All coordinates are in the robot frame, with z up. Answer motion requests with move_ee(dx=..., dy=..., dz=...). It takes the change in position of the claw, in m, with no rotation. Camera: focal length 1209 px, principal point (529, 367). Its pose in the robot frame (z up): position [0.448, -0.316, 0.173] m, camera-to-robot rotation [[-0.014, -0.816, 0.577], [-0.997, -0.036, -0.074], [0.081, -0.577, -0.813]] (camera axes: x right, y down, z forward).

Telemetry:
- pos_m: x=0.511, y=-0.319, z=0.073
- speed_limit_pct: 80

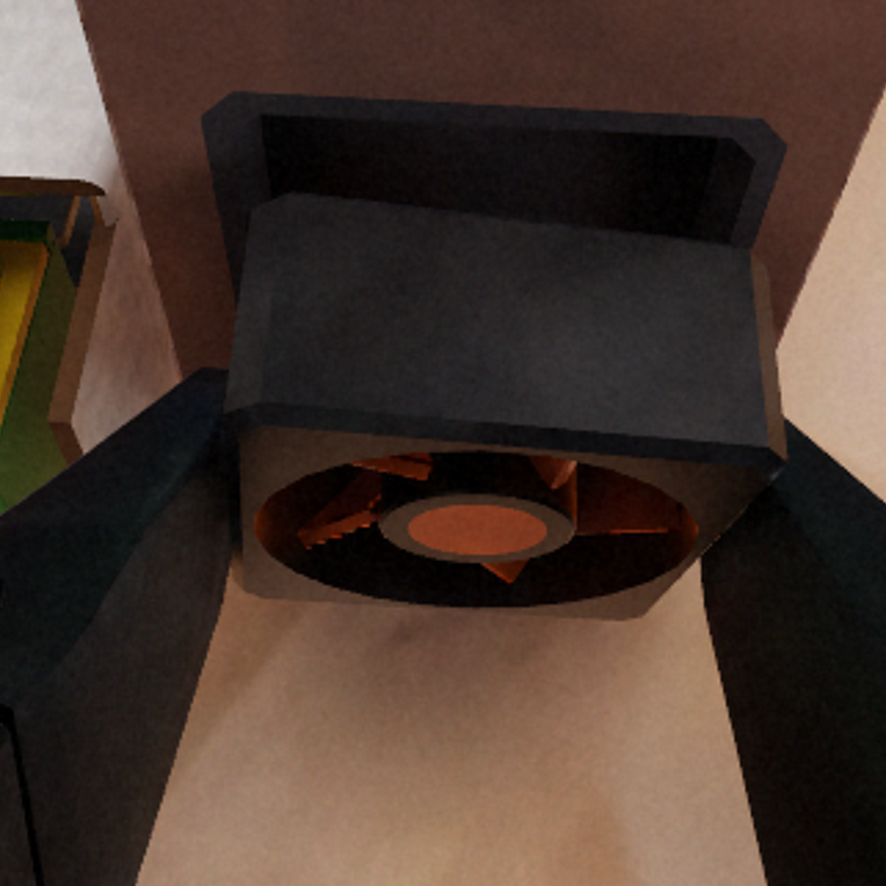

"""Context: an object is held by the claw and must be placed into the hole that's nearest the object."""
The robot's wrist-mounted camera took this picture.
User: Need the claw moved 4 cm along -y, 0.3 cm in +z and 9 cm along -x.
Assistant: move_ee(dx=-0.090, dy=-0.040, dz=0.003)
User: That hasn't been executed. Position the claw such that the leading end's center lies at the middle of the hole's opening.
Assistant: move_ee(dx=0.005, dy=0.000, dz=0.001)
